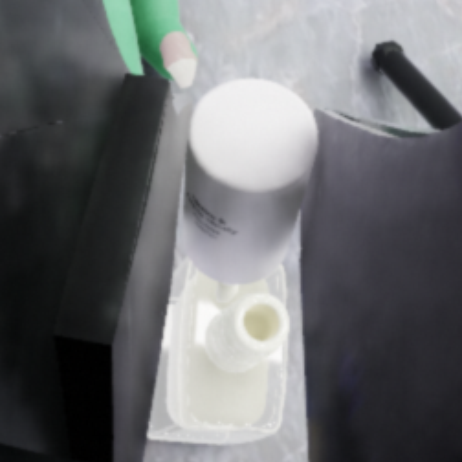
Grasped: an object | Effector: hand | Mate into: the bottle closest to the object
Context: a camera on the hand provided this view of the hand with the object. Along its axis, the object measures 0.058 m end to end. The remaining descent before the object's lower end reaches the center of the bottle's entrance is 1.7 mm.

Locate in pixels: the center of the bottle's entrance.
[262, 321]
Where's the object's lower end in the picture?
[225, 296]
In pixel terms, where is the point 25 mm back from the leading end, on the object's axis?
[235, 241]
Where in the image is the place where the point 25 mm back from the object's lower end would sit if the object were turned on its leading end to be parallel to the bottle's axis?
[281, 249]
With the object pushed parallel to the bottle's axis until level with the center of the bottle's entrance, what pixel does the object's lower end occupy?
[222, 299]
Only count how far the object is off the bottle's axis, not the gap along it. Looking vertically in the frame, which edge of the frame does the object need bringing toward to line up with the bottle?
The bottom edge
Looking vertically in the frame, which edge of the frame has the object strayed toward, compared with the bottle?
The top edge
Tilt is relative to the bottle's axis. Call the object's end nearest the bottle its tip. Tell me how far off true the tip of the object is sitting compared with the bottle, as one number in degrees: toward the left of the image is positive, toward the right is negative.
-16°
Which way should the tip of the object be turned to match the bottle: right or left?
Left
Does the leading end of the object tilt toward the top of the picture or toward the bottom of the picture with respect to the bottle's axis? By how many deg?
2 degrees down
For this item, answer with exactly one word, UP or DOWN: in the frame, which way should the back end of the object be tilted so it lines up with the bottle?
DOWN
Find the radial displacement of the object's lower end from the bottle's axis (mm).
8
